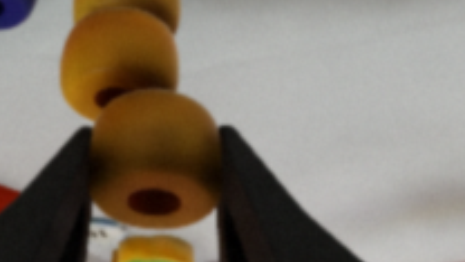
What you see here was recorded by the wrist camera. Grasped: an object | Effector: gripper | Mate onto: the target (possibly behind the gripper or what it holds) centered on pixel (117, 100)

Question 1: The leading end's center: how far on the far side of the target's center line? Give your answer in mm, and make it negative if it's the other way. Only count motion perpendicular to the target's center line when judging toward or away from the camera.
1
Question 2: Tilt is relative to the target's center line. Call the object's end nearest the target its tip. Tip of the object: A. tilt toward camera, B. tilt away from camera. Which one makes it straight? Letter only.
A
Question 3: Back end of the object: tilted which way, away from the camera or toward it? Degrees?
Toward the camera, 4.6°
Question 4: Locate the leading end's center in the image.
(156,121)
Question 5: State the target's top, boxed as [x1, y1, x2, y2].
[63, 68, 172, 128]
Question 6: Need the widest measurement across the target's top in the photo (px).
109
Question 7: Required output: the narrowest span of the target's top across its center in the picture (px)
60
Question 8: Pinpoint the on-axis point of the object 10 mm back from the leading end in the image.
(155,162)
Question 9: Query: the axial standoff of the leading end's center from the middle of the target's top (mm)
4
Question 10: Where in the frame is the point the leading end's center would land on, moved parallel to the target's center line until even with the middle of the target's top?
(156,106)
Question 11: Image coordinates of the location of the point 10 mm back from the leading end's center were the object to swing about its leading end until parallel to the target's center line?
(155,164)
